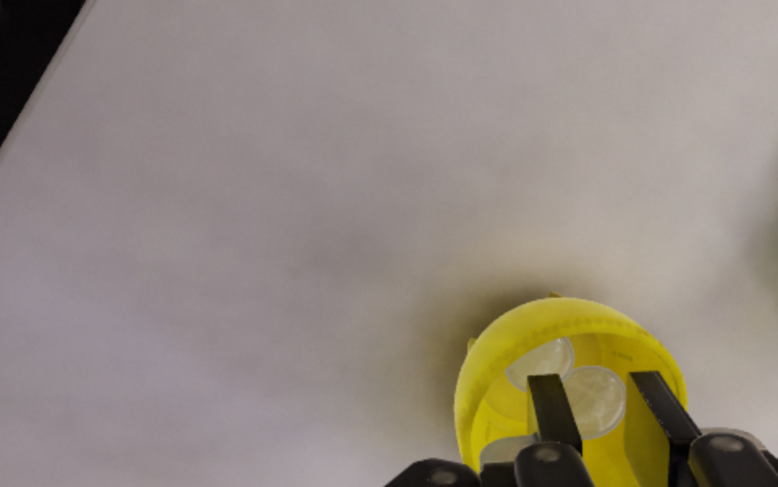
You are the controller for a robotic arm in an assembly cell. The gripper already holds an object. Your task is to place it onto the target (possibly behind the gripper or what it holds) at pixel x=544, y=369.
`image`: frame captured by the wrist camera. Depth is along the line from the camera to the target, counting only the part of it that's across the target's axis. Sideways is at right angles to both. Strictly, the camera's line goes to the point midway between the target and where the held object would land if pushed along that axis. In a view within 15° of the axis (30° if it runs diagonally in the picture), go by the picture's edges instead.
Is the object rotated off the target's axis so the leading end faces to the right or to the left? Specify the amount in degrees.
9.6° right
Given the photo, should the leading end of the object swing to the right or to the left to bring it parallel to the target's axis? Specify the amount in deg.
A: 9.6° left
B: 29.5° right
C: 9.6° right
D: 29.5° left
A
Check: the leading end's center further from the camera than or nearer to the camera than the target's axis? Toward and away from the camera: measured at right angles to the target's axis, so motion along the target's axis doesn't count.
Nearer
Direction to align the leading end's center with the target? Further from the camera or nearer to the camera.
Further
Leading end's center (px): (585, 397)
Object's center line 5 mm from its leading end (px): (589, 409)
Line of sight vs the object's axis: 36.5°
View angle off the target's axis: 33.1°
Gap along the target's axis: 23.7 mm
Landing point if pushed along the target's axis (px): (556, 352)
